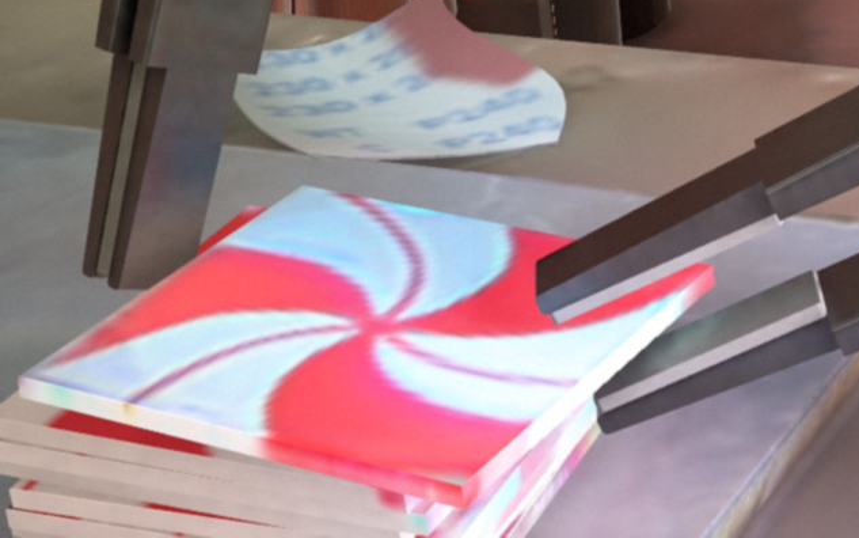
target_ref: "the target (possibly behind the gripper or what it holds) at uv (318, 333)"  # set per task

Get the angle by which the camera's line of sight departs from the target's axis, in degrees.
62.5 degrees
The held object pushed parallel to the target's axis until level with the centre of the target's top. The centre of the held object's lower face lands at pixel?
(381, 383)
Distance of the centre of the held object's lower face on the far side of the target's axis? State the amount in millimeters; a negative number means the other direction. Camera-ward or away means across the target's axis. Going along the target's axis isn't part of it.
-26
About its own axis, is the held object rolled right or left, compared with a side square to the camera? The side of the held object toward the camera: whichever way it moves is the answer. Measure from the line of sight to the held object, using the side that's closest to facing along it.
Left
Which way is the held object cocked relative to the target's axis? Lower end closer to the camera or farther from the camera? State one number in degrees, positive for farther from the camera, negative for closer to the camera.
-1.1
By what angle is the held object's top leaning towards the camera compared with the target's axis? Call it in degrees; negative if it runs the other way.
-1.1
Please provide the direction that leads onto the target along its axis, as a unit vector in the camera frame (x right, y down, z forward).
[0.13, 0.89, 0.45]
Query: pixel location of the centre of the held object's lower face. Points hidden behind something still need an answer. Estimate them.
(375, 339)
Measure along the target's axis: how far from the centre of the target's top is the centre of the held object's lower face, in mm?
10 mm
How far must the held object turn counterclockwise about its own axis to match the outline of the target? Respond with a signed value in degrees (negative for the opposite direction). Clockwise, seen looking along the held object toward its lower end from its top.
1.3
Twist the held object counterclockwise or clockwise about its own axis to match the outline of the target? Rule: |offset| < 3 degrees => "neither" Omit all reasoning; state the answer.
neither
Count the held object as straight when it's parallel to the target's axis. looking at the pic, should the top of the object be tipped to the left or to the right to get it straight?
left
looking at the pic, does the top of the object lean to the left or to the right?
right
